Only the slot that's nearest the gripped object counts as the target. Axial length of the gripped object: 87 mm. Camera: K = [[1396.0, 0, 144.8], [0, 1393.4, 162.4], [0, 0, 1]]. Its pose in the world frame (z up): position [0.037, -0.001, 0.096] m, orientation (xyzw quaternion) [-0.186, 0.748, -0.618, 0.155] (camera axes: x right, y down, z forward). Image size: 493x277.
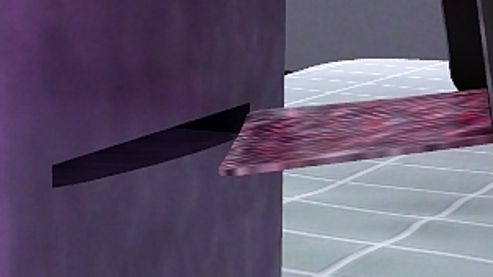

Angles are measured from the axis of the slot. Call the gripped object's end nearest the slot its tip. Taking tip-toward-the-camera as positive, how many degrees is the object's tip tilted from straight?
19 degrees
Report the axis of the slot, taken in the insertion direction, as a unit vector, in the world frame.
[1.00, 0.00, 0.00]
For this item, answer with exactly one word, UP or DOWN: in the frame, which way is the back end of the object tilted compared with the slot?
UP
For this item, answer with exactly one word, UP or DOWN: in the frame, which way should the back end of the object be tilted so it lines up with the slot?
DOWN
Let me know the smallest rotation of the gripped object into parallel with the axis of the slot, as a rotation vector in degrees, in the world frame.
[0, -9, -20]
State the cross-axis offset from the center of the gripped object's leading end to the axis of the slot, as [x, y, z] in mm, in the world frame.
[0.0, -0.5, -1.7]
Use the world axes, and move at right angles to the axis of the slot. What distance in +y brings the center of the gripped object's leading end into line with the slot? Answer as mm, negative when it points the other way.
0
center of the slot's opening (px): (164, 147)
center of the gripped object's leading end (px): (234, 142)
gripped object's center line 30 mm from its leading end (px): (454, 115)
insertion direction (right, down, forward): [-0.88, -0.09, 0.46]
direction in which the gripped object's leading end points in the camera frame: [-0.98, 0.12, 0.16]
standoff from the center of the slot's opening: 11 mm
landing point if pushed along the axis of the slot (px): (162, 136)
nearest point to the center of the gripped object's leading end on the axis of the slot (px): (236, 153)
